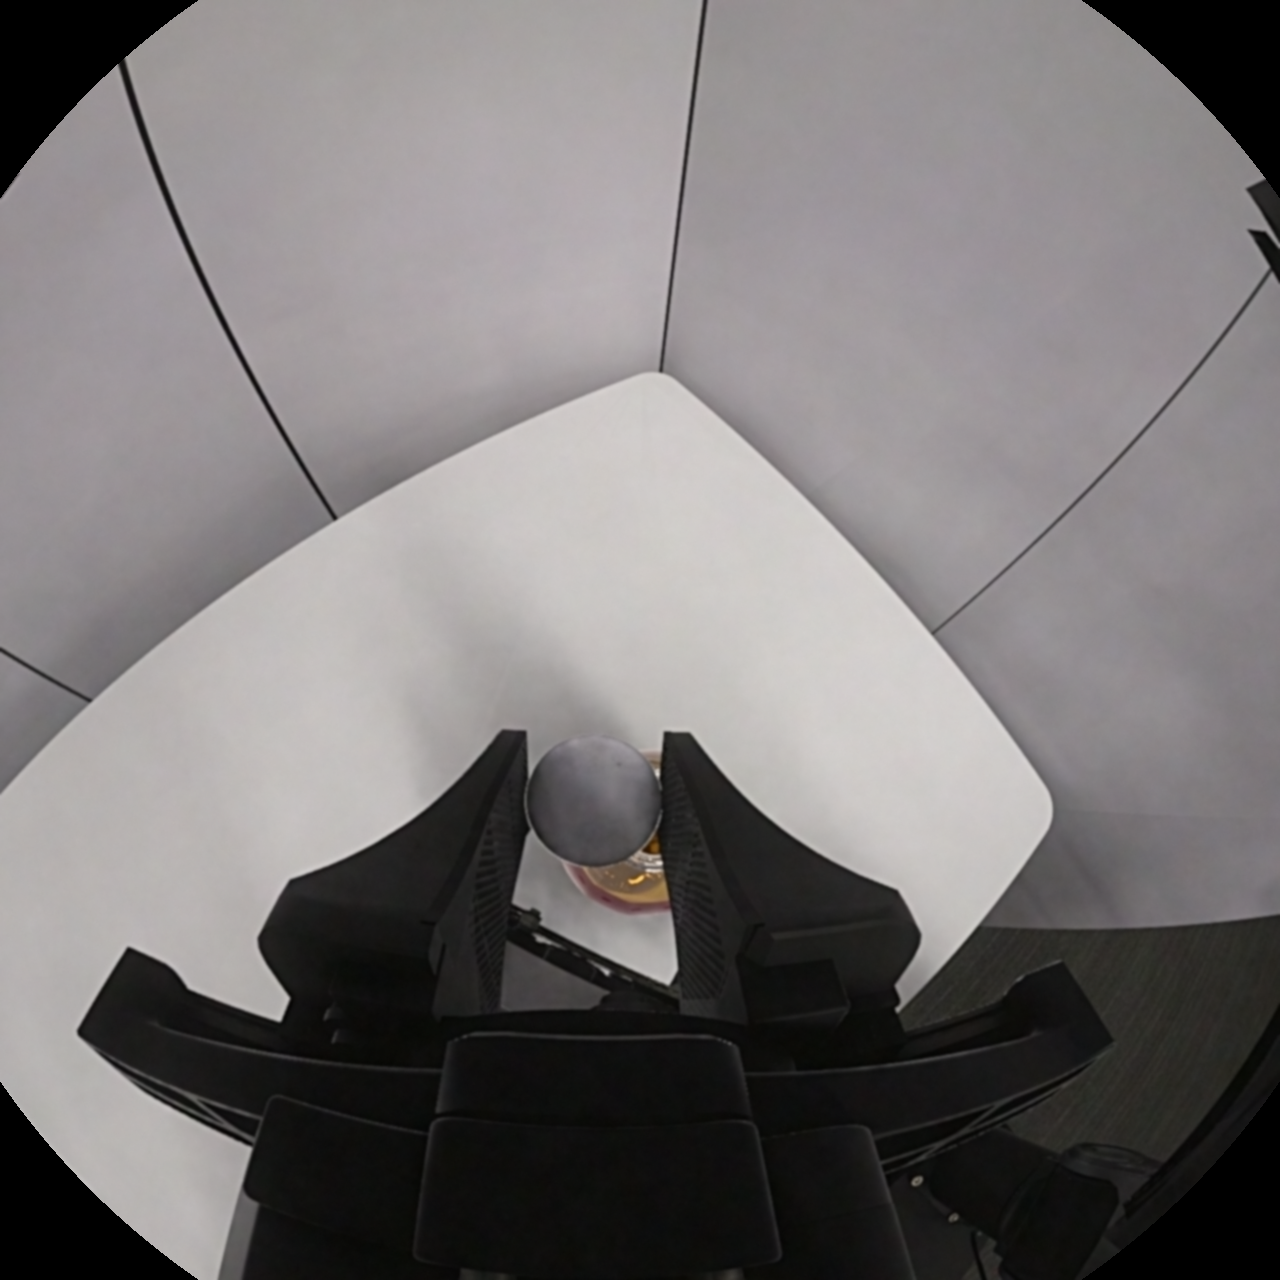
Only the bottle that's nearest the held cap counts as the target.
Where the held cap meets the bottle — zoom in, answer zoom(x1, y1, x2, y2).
zoom(370, 630, 740, 1000)
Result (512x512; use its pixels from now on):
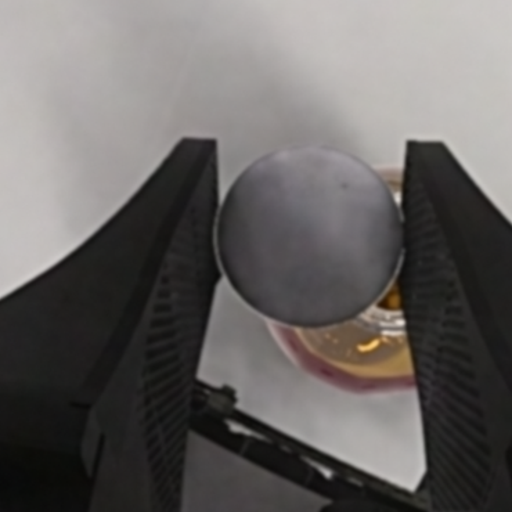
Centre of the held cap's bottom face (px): (311, 242)
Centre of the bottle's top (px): (400, 254)
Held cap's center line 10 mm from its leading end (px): (309, 235)
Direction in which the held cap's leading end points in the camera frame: [-0.05, 0.41, 0.91]
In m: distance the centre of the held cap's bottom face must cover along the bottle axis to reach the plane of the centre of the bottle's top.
Hard to tell from nearly end-on: roughly 0.0010 to 0.0170 m. A side view would settle it.
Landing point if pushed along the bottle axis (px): (312, 251)
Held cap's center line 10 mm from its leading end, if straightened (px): (309, 235)
